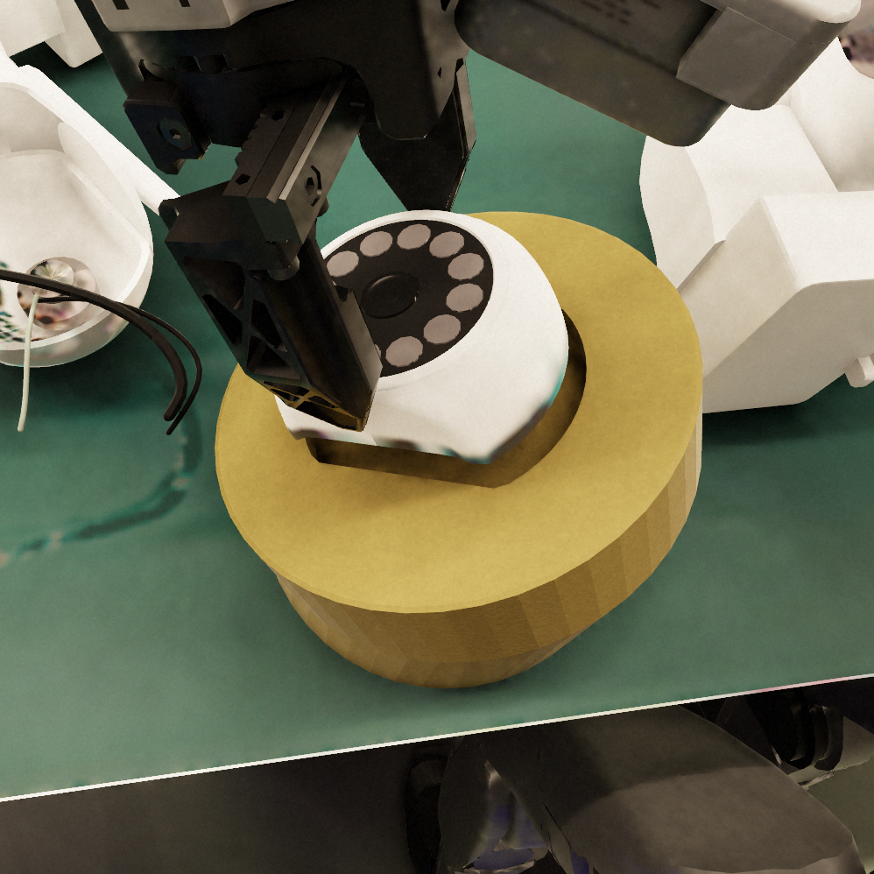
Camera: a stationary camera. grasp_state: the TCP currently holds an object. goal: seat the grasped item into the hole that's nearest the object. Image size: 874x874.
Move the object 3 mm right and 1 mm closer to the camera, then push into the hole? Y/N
Yes. It's already straight, so go ahead.
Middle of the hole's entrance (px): (437, 382)
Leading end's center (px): (419, 365)
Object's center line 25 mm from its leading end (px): (393, 305)
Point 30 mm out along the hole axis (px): (408, 311)
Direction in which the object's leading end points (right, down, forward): [0.32, 0.52, 0.79]
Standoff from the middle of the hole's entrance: 8 mm
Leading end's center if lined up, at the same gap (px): (429, 364)
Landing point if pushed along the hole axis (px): (426, 383)
